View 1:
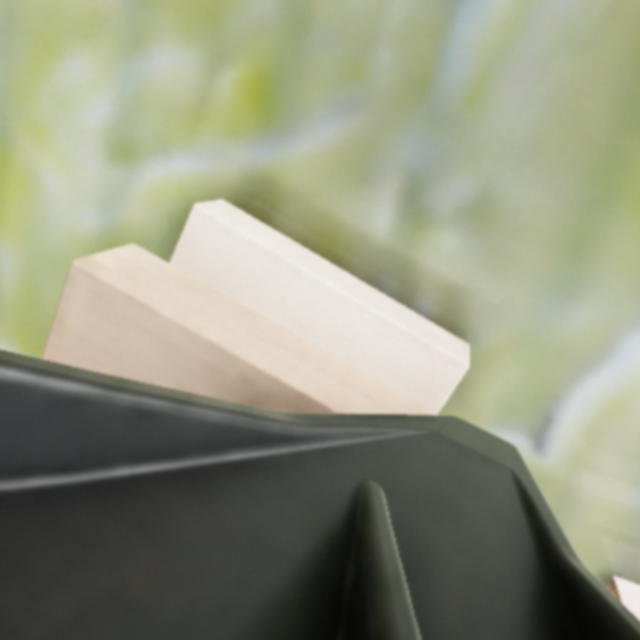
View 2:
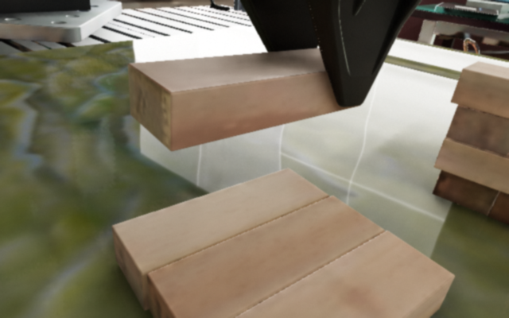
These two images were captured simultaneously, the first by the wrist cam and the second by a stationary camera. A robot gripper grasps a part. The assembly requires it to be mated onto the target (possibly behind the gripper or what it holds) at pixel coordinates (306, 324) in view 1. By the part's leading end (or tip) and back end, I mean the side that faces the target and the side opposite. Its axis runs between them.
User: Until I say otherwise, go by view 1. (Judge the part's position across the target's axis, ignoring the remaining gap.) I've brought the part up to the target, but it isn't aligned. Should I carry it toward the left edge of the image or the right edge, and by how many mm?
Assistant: The left edge, 9 mm

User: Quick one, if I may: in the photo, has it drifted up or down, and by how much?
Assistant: Down, 3 mm

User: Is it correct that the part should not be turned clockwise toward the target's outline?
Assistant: No
